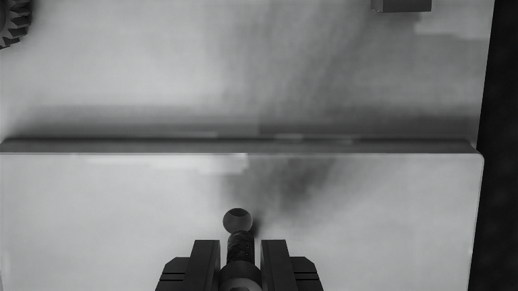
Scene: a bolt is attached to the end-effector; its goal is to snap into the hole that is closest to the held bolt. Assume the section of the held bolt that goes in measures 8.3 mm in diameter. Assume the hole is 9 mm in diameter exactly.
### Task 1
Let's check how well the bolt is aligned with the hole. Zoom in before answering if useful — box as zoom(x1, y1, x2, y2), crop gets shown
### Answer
zoom(170, 171, 290, 291)
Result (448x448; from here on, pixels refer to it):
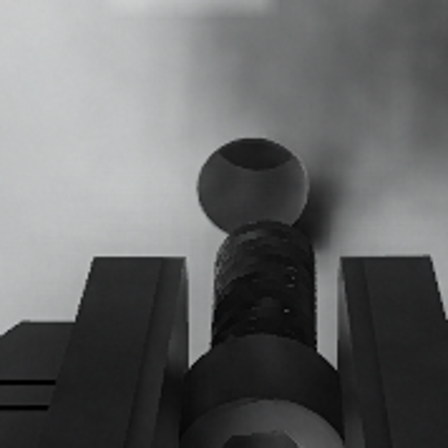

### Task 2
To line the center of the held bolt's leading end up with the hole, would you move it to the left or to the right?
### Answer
Left

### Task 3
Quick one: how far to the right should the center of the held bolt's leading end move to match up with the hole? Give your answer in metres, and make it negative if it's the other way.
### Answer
-0.001

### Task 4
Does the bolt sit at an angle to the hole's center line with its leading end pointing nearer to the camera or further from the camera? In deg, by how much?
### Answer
Nearer, 4°

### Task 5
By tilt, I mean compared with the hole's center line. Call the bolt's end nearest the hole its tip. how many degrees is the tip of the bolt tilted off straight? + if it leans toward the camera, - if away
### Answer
+4°

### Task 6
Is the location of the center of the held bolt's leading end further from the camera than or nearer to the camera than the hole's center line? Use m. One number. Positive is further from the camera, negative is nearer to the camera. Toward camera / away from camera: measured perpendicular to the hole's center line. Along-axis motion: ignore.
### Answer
+0.006

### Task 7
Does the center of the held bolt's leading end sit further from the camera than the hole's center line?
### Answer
Yes

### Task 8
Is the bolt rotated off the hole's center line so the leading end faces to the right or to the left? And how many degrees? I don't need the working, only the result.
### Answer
Left, 1°

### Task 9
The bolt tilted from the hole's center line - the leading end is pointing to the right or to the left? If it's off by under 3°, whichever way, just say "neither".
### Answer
neither
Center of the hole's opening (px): (252,189)
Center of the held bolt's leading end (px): (265,260)
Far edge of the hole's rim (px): (249,238)
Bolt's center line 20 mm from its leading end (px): (262,404)
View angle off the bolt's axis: 32°
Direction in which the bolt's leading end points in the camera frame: [-0.02, -0.37, 0.93]
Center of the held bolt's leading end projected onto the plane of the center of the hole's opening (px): (266,250)
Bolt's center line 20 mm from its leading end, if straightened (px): (258,385)
